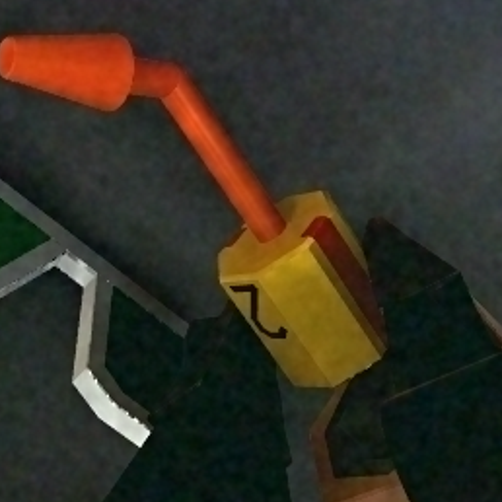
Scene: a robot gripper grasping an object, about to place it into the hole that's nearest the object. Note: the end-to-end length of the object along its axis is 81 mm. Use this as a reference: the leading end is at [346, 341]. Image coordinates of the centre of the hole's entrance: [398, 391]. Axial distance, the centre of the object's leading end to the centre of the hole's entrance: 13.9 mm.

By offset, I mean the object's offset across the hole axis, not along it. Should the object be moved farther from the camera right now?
No

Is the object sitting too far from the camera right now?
Yes

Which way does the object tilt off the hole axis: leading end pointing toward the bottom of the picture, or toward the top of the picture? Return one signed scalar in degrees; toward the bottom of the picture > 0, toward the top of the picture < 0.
10

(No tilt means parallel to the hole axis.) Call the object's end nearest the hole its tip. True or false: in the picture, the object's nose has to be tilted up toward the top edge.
True

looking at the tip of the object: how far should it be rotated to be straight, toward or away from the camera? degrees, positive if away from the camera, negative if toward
-7°

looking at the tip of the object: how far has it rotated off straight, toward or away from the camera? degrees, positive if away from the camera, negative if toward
+7°
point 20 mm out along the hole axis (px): [327, 323]
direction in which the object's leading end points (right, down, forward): [0.51, 0.80, 0.31]
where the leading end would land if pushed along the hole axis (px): [394, 387]
